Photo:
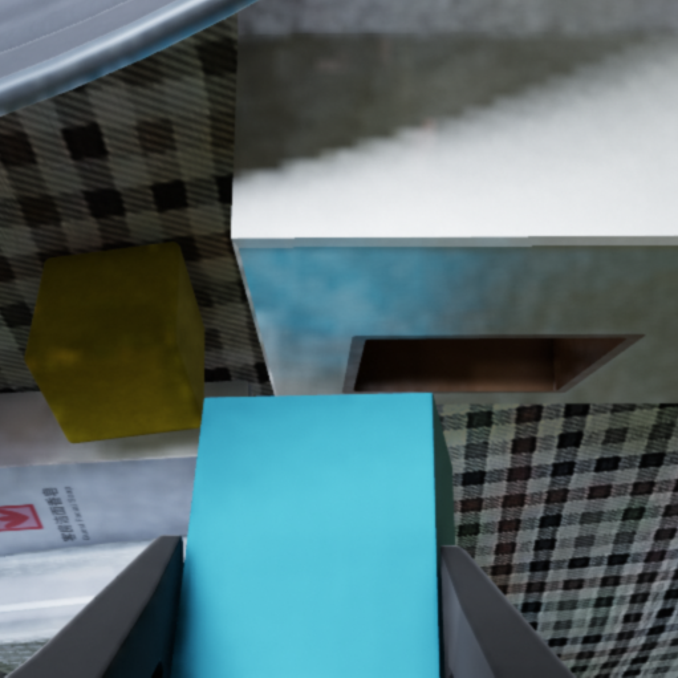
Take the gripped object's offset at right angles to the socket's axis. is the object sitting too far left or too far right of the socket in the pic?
too far left
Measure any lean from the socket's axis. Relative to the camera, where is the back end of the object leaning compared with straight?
Toward the camera
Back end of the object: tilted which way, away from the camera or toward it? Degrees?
Toward the camera, 10°
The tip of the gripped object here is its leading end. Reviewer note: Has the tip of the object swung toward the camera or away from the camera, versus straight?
The tip has swung 10° away from the camera.
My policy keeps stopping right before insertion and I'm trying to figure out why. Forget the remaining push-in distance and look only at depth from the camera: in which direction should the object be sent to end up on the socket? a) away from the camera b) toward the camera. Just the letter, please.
a
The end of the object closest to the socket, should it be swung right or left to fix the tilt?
It should be swung left.
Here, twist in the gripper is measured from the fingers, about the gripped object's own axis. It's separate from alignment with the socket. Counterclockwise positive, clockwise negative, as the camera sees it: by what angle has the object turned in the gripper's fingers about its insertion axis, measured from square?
14°
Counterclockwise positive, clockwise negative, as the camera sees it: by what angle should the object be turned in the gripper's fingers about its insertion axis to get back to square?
-14°
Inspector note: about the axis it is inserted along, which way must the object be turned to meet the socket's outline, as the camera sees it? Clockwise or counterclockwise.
clockwise
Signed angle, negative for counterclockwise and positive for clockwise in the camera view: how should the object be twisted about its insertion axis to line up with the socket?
13°
